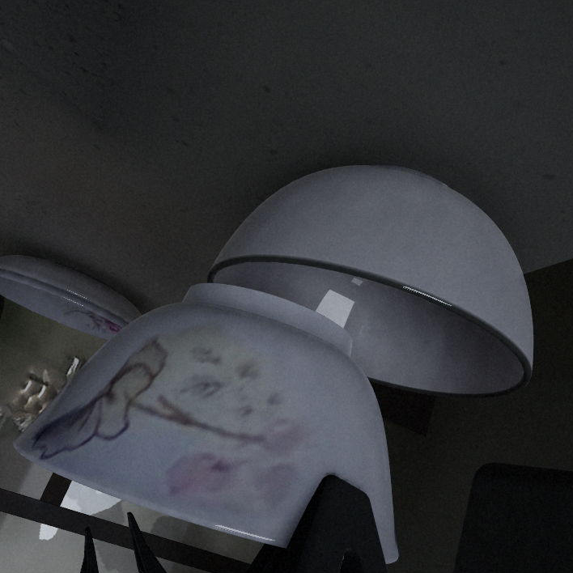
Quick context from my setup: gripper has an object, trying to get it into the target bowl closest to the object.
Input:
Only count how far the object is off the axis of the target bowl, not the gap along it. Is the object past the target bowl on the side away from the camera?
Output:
No
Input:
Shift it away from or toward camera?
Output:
Away
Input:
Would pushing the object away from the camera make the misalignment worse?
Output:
No
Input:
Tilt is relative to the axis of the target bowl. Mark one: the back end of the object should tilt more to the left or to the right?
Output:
left
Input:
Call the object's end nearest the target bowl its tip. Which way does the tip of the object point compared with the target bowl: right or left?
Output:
Left
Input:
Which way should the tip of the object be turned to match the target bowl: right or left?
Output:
Right
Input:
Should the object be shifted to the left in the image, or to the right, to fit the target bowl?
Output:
It should be shifted to the right.
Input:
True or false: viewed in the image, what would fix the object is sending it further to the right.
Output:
True
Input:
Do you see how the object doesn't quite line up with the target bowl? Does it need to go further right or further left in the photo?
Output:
It needs to go further right.
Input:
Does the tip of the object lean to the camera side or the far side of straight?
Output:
It leans to the camera side, by 2°.
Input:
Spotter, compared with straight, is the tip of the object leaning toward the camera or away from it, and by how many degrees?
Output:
Toward the camera, 2°
